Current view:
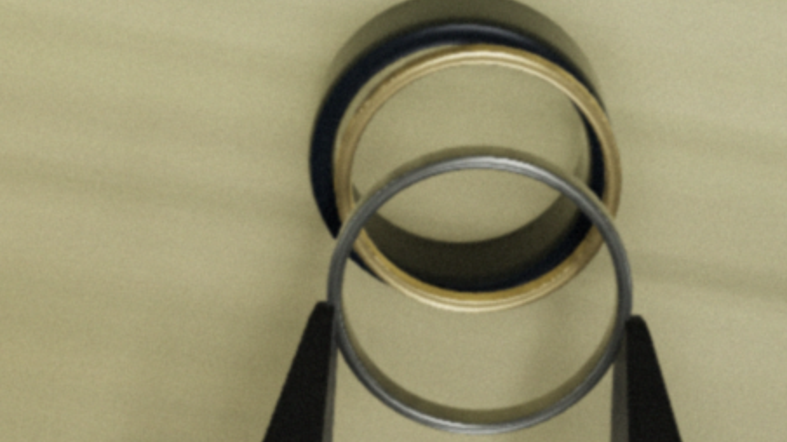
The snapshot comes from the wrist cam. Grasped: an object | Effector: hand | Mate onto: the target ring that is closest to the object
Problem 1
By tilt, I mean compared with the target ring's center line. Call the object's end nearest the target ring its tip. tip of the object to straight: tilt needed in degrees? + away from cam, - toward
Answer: -5°
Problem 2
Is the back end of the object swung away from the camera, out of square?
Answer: No
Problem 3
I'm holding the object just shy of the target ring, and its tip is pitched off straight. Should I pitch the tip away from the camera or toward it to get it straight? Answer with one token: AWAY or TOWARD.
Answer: TOWARD
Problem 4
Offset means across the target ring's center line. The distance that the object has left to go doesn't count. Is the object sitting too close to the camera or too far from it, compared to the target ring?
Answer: Too far
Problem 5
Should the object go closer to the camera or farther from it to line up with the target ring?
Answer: Closer
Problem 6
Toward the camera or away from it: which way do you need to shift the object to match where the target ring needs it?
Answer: Toward
